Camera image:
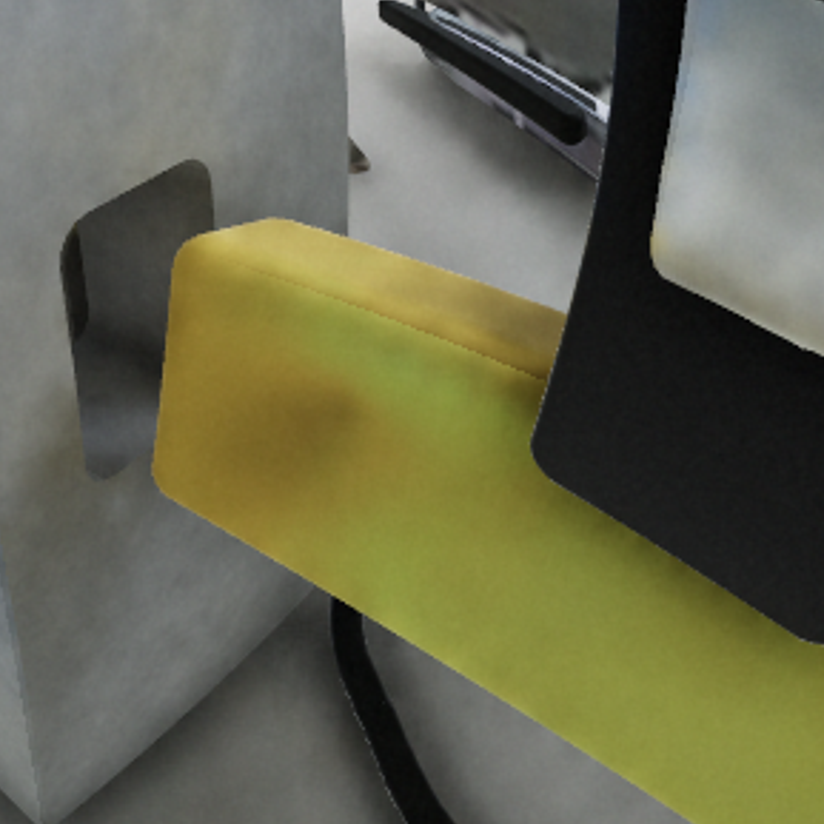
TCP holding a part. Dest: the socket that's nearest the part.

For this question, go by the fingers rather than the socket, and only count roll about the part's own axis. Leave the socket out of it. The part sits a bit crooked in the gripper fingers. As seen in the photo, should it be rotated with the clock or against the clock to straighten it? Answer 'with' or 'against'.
against
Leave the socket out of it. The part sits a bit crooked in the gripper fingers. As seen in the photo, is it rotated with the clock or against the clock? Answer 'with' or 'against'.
with
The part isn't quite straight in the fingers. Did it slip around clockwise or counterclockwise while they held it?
It slipped around clockwise, 32 degrees.
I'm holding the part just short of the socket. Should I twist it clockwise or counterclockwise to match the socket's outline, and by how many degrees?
Counterclockwise, 14 degrees.
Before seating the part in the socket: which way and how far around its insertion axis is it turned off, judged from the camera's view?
clockwise 14°
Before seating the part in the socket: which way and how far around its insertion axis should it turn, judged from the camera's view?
counterclockwise 14°
